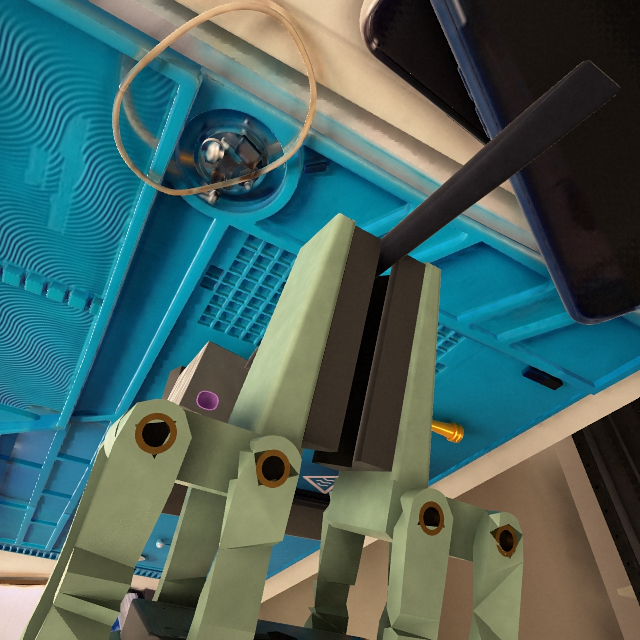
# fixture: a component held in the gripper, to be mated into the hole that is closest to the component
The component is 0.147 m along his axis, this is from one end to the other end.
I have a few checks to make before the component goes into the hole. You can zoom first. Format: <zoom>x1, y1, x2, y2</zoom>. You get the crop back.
<zoom>180, 340, 280, 440</zoom>
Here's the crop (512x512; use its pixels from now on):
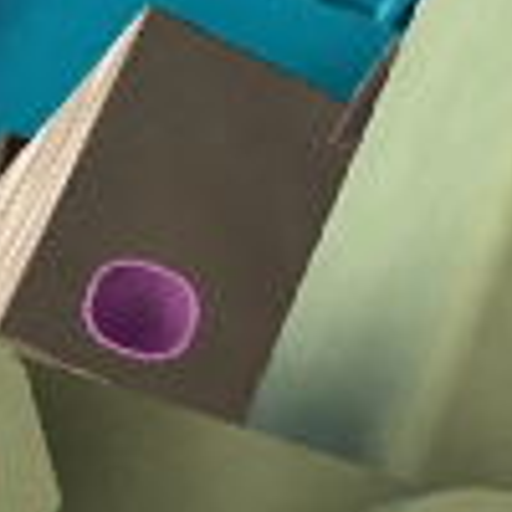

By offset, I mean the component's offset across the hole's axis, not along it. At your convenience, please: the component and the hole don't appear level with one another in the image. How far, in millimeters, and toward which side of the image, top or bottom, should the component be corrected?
Toward the bottom, 5.5 mm

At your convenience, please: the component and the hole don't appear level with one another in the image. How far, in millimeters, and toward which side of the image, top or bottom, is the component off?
Toward the top, 5.5 mm
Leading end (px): [333, 145]
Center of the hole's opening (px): [141, 309]
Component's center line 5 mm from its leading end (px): [357, 126]
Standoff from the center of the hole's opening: 0.0313 m
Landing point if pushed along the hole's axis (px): [203, 256]
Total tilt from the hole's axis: 1°
